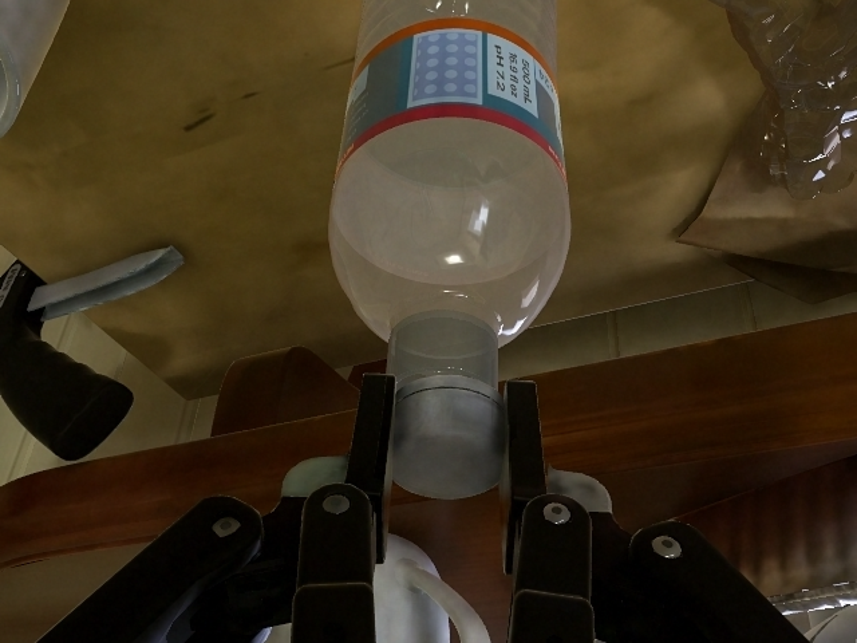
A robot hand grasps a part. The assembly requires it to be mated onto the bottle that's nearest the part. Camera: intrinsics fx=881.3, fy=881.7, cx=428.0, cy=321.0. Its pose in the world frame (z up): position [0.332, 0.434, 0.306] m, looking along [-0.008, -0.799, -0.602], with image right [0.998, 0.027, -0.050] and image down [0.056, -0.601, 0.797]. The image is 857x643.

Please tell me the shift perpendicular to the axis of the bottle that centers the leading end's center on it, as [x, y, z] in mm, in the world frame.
[-1.5, -2.7, 0.0]
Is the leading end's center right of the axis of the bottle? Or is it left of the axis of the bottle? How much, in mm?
right, 2 mm
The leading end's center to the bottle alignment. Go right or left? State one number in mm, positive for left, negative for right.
2
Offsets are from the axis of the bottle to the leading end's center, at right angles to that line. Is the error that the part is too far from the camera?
No
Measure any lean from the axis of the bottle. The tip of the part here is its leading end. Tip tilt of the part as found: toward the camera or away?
As found, the tip is tilted 6° away from the camera.
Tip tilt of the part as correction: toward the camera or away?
As correction, the tip should be tilted 6° toward the camera.
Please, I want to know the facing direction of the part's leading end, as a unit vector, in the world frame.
[-0.02, -0.11, -0.99]
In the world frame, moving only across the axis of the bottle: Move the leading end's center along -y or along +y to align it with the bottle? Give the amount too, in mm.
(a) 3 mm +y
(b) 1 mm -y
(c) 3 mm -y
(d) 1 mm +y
c
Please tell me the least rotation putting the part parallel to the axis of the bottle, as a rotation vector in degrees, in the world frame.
[6, -1, 0]
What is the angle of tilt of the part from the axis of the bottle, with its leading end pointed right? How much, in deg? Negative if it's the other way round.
-1
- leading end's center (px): [447, 411]
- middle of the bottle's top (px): [440, 399]
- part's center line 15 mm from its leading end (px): [446, 468]
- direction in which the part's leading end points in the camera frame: [0.03, -0.73, 0.69]
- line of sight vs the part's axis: 52°
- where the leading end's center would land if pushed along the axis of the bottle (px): [448, 393]
